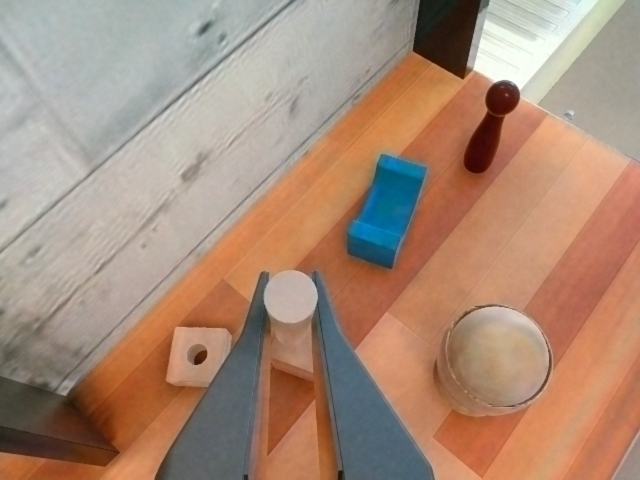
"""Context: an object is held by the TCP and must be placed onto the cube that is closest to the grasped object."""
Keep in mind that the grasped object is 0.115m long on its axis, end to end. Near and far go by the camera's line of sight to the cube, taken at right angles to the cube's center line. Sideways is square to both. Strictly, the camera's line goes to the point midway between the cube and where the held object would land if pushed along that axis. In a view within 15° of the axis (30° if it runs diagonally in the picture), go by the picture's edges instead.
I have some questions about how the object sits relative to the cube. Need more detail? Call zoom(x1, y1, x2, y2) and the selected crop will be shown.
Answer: zoom(210, 250, 360, 400)
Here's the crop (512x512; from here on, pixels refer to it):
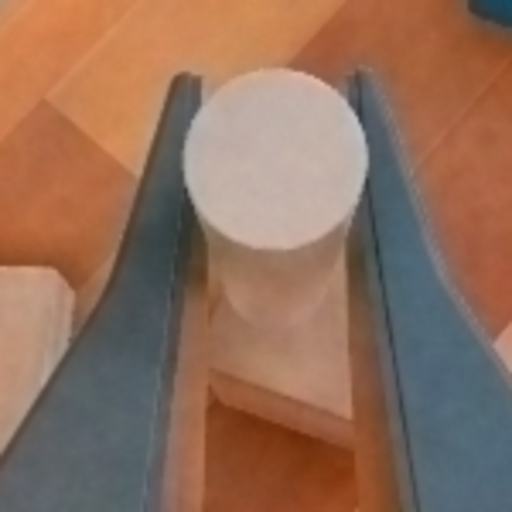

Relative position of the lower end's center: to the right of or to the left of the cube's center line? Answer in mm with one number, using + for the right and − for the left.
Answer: -4

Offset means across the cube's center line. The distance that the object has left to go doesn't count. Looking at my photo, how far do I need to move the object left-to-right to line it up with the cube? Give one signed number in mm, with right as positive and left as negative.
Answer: +4 mm

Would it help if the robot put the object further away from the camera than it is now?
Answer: No

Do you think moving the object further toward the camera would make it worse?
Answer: No

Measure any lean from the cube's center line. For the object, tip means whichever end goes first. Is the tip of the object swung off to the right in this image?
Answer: No.

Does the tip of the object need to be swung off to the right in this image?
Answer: Yes.

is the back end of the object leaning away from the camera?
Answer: no

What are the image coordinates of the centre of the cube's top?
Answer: (317, 306)

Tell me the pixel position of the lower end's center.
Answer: (276, 276)

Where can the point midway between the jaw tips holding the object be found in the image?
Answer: (282, 112)

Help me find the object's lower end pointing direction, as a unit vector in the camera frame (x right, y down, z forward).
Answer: [-0.04, 0.27, 0.96]

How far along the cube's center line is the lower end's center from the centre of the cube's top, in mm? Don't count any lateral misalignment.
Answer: Can't tell exactly when looking along the axis: roughly 0 to 13 mm. A look from the side would settle it.

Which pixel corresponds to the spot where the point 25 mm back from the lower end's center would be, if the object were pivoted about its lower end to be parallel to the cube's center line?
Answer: (257, 227)
